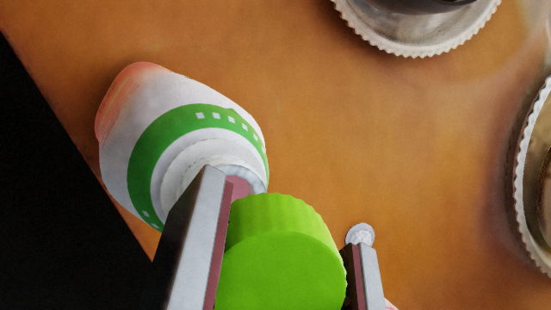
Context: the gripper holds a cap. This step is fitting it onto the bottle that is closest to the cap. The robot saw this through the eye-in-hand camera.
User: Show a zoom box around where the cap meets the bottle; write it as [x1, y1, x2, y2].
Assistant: [150, 90, 370, 310]
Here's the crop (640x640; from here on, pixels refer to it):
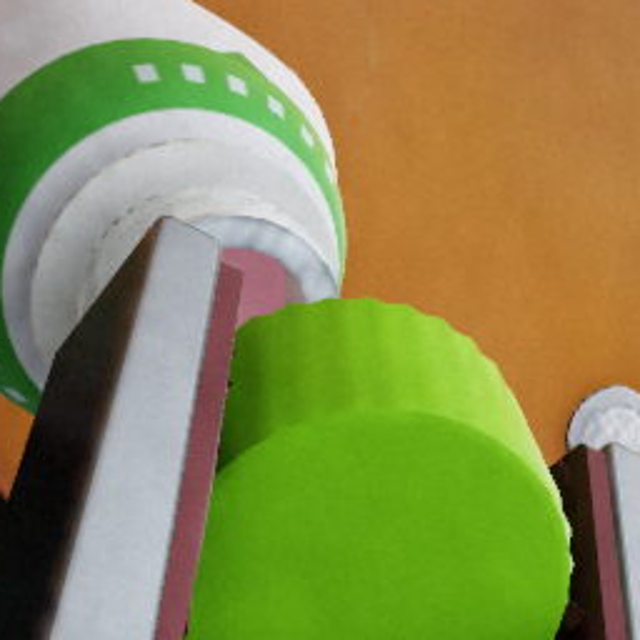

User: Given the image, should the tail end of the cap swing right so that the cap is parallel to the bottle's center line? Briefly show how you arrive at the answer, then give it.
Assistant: Leading end at (334, 476)
10 mm back along its center line: (353, 547)
If it were straight, that would be at (378, 529)
The difference has a component of 24.7 px left
At about 12.86 px/mm, that's 24.7 / 12.86 = 1.9 mm
Its tail end leans asin(1.9 / 10) = 11° that way, so its leading end points right
Final answer: yes

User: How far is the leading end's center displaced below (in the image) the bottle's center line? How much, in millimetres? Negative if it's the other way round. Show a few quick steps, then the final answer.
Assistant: Leading end at (334, 476), bottle at (226, 337)
Gap along the axis ≈ 33.4 mm
Pushed straight on, it lands at (225, 345)
Its miss has a component of 7.9 px toward the bottom of the picture
Scale that way ≈ 9.46 px/mm
Offset = 7.9 / 9.46 = 0.8 mm
Final answer: 0.8

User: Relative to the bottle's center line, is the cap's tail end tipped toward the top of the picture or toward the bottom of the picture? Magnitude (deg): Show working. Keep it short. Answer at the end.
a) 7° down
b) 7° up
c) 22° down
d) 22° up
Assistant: Leading end at (334, 476)
10 mm back along its center line: (353, 547)
If it were straight, that would be at (378, 529)
The difference has a component of 15.5 px toward the bottom of the picture
At about 12.46 px/mm, that's 15.5 / 12.46 = 1.2 mm
Its tail end leans asin(1.2 / 10) = 7° that way, so its leading end points toward the top of the picture
Final answer: a
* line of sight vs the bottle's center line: 24°
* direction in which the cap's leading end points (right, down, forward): [-0.16, -0.35, 0.92]
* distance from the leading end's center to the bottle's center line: 0.8 mm
